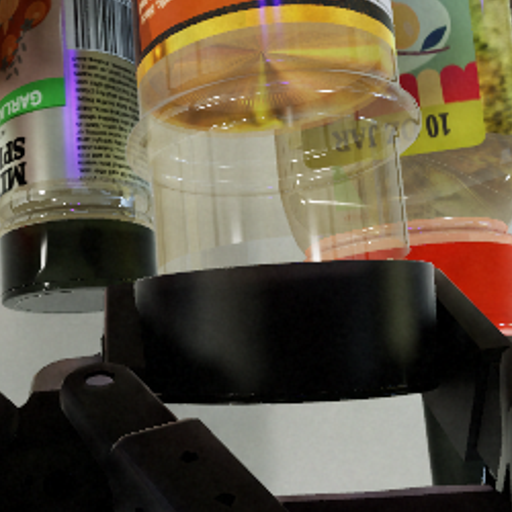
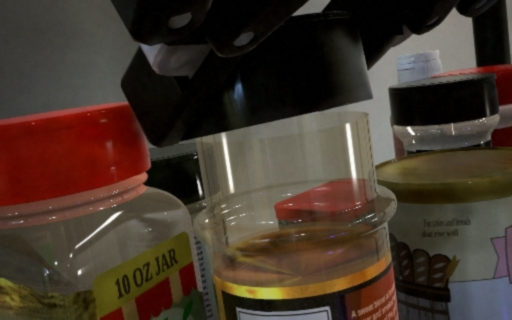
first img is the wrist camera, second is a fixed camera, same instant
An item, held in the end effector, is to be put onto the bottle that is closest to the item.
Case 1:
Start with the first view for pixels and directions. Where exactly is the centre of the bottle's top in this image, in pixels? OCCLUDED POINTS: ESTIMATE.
(271, 160)
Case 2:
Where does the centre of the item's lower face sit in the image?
(279, 274)
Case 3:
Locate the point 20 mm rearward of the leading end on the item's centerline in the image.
(285, 379)
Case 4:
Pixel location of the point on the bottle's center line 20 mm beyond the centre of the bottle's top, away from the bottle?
(280, 262)
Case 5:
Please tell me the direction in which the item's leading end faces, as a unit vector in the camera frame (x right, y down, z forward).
[-0.05, -1.00, 0.04]
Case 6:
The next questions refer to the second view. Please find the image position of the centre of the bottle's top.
(291, 199)
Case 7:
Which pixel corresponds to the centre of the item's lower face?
(271, 121)
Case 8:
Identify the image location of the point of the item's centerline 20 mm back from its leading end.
(255, 48)
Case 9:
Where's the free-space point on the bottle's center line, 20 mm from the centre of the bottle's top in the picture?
(281, 127)
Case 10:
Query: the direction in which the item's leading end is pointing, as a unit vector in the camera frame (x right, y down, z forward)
[0.22, 0.97, 0.06]
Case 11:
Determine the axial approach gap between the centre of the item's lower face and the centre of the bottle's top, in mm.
21.7 mm
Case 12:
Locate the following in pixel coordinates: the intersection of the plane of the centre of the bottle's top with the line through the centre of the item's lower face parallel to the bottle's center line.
(282, 199)
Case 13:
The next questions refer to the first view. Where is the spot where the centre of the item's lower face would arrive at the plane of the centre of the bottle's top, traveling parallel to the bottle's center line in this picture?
(269, 165)
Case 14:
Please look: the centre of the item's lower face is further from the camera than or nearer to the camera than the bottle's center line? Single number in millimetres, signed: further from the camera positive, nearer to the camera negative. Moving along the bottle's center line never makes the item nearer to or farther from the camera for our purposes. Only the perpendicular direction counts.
3.4
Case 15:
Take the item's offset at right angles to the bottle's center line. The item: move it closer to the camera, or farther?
Closer
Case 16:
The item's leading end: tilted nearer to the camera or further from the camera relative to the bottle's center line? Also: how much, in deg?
Nearer, 7°
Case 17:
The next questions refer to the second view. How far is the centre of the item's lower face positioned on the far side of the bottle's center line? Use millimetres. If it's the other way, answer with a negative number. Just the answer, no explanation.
2.3
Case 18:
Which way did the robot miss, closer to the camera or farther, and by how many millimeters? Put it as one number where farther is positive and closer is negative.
+2.3 mm
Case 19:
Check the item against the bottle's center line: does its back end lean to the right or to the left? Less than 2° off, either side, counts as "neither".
Left
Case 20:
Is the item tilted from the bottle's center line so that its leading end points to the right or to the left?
Right
